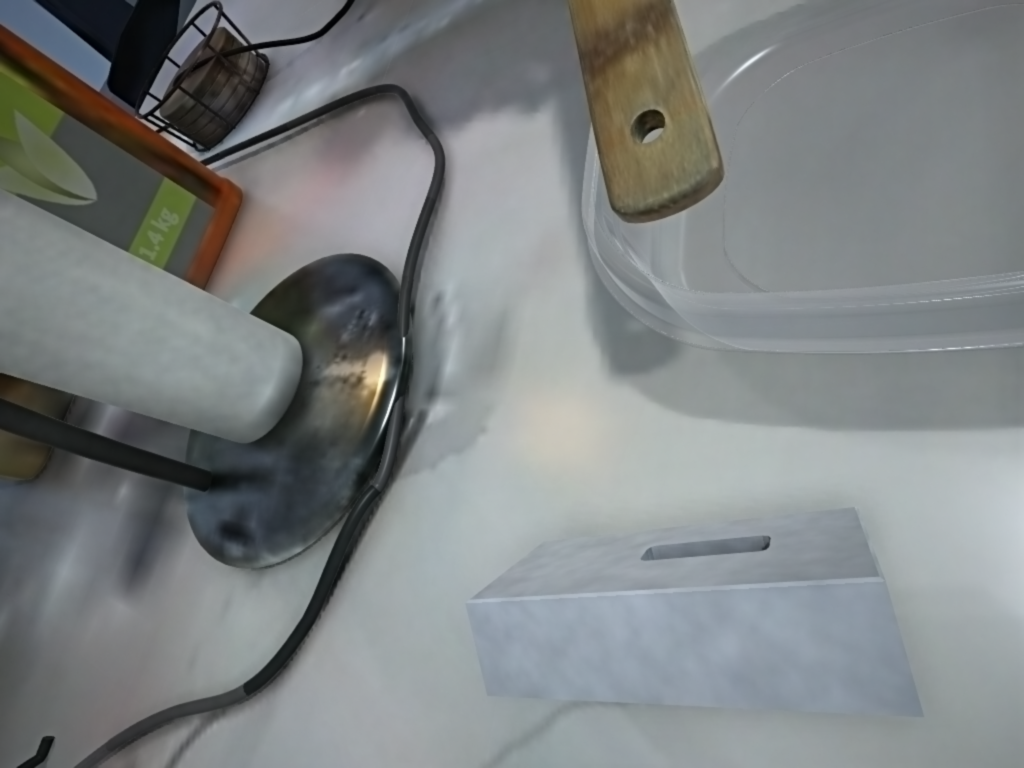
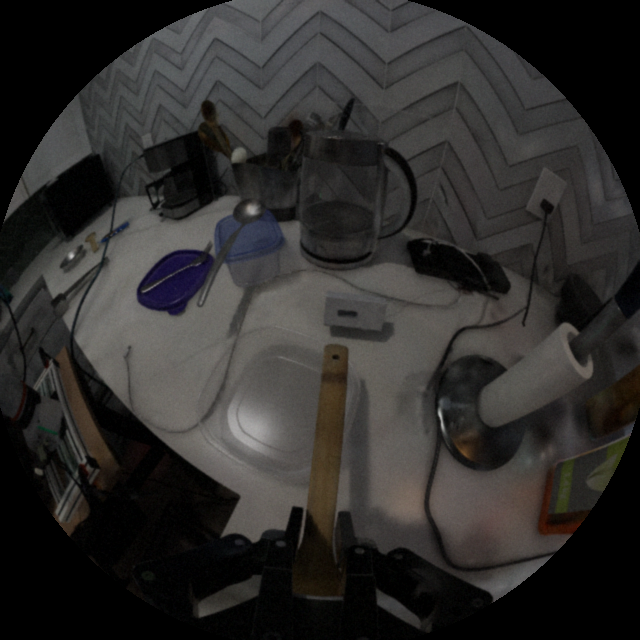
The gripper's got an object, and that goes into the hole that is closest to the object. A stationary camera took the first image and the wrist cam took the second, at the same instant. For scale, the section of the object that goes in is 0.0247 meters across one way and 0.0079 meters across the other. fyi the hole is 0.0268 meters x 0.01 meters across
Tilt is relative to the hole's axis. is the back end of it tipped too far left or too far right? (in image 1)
right
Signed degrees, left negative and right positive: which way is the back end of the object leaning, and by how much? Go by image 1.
+2°
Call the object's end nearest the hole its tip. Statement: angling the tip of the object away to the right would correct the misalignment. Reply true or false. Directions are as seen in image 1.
true
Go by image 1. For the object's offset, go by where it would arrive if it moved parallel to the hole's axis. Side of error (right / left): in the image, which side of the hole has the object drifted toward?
Right
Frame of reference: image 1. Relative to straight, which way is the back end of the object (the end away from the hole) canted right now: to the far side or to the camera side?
Far side
